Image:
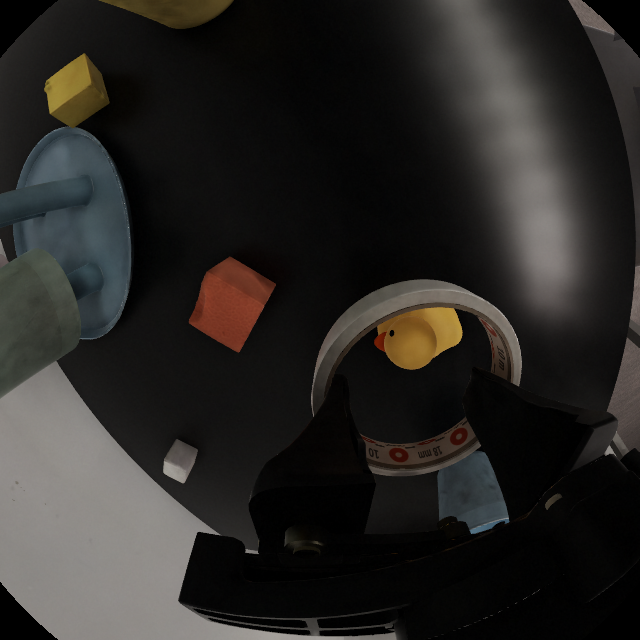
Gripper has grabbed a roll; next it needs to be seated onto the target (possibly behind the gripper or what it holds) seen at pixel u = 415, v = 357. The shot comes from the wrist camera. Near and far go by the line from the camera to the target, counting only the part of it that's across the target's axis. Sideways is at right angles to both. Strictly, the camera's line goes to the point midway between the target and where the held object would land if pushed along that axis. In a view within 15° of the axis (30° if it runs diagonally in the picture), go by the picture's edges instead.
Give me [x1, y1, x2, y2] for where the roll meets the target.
[250, 210, 570, 530]
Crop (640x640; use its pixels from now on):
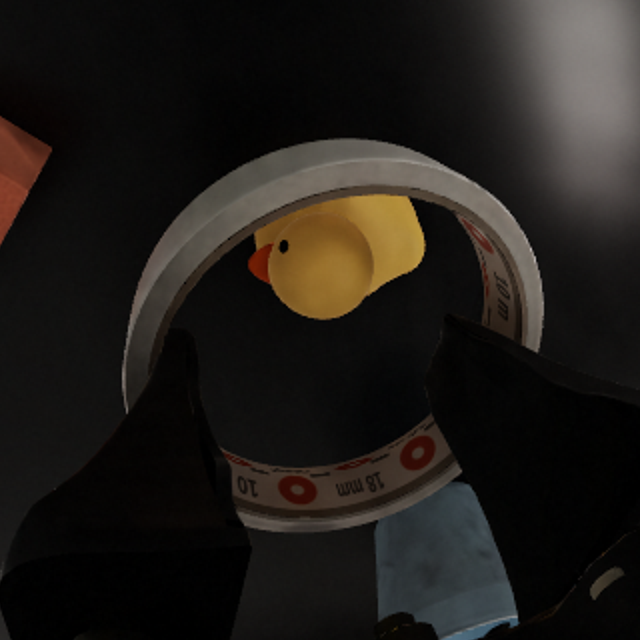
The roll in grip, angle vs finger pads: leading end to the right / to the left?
Right
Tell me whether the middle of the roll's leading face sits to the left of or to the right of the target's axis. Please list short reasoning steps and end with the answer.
Leading end at (330, 339), target at (331, 295)
Gap along the axis ≈ 16.9 mm
Pushed straight on, it lands at (318, 297)
Its miss has a component of 13.4 px to the left
Scale that way ≈ 4.03 px/mm
Offset = 13.4 / 4.03 = 3.3 mm
Answer: Left
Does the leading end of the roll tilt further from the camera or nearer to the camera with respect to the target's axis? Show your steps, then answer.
If it were straight, the roll would be seen about 40° from end-on
It's seen about 34° from end-on
Its rear end leans 40 - 34 = 6° nearer to the camera, so its leading end points further from the camera
Answer: Further
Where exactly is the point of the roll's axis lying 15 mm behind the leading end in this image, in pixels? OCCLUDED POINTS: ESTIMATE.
(348, 376)
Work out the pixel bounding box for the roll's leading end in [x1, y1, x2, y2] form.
[130, 137, 506, 483]
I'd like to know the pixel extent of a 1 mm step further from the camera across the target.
3.3
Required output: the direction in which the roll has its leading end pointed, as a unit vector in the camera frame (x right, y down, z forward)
[0.06, -0.32, 0.95]
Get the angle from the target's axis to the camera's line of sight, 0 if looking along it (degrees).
36 degrees
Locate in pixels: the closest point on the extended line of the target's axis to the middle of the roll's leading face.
(345, 337)
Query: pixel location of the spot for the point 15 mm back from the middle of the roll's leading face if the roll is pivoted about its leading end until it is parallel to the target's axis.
(344, 384)
